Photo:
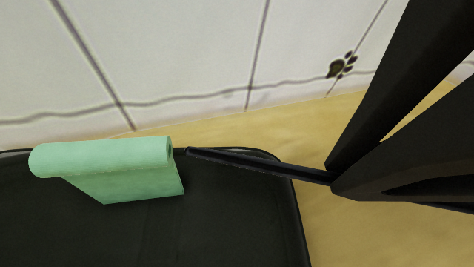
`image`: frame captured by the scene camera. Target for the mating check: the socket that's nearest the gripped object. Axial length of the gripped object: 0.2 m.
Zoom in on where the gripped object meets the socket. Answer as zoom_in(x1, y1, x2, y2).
zoom_in(150, 70, 270, 190)
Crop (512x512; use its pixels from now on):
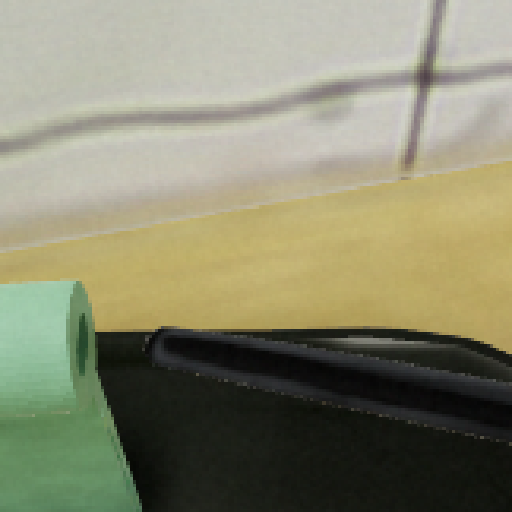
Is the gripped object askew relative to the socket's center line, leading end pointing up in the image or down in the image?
Up
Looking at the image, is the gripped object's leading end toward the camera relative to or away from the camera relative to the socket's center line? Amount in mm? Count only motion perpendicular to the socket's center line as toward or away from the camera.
Toward, 5.0 mm
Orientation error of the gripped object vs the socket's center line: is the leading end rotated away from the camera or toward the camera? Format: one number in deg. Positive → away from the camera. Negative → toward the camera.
9
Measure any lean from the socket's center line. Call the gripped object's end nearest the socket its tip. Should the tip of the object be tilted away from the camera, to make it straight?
No
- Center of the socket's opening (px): (82, 344)
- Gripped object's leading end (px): (147, 341)
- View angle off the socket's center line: 78°
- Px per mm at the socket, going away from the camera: 2.1
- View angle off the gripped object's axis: 75°
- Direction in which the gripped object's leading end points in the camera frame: [-0.98, -0.20, -0.01]
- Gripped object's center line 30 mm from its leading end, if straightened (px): (441, 318)
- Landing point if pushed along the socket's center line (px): (71, 347)
